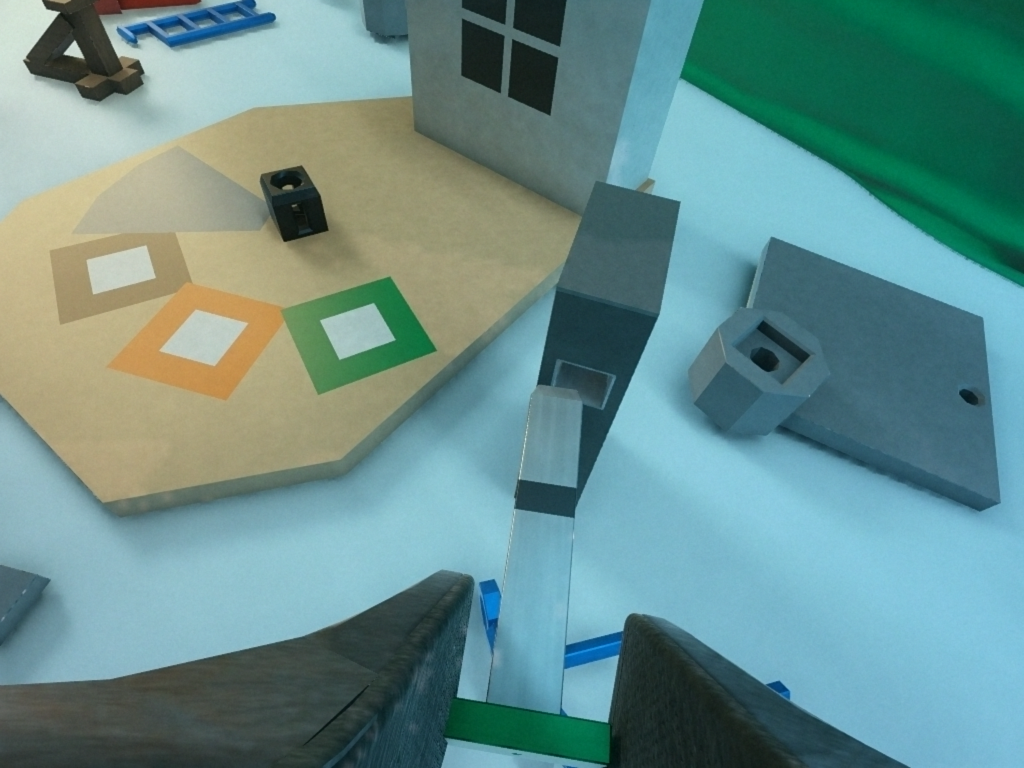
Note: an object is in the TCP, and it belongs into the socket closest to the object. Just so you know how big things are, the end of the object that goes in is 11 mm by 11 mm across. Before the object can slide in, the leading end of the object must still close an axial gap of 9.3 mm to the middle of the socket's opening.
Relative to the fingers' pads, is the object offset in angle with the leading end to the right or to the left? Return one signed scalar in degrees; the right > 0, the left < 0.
-1
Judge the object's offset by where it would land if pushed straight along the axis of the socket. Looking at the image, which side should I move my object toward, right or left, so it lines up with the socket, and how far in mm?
Right, 4.8 mm
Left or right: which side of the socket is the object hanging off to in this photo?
left
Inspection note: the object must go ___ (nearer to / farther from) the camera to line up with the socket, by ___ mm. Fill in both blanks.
Farther from, 4.9 mm
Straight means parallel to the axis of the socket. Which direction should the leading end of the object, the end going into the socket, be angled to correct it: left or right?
right
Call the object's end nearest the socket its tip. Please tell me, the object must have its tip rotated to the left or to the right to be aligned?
To the right.
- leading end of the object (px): (555, 397)
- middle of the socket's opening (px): (580, 385)
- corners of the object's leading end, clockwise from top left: (536, 381), (579, 388), (573, 412), (532, 406)
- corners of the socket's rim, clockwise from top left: (559, 360), (613, 376), (601, 408), (551, 393)
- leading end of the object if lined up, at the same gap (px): (572, 416)
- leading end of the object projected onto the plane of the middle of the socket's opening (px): (565, 366)
